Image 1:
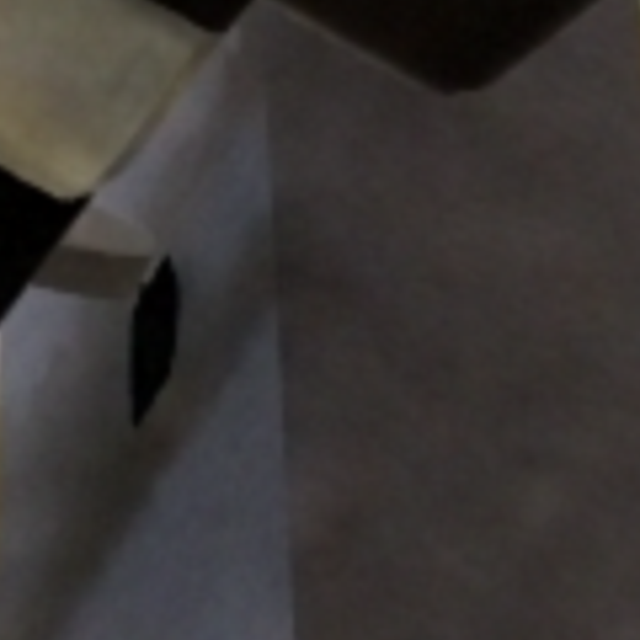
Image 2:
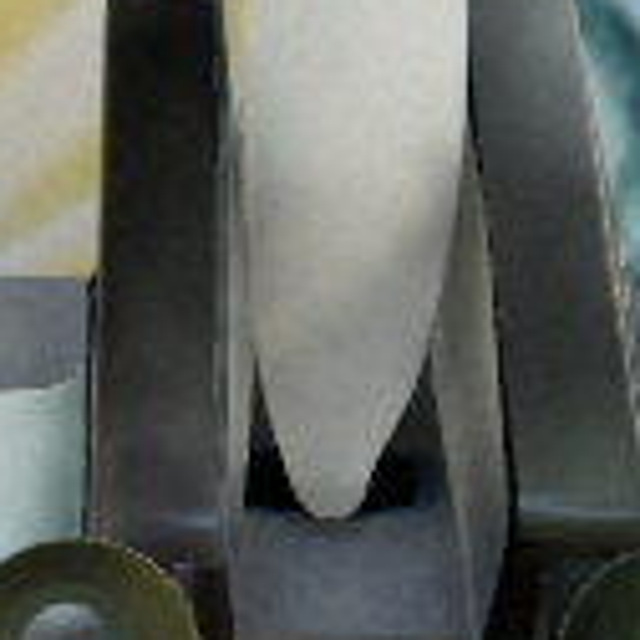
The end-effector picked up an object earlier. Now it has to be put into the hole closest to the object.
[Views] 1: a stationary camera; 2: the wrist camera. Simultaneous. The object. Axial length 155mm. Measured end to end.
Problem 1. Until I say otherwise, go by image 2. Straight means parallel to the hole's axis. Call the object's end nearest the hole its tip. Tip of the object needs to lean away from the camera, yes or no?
Yes
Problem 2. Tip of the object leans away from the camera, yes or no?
No
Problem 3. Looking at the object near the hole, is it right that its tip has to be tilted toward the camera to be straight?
No
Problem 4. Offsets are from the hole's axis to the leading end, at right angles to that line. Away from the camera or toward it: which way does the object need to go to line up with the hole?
away
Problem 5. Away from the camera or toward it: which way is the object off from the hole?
toward
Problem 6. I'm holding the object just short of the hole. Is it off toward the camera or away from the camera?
It's off toward the camera.
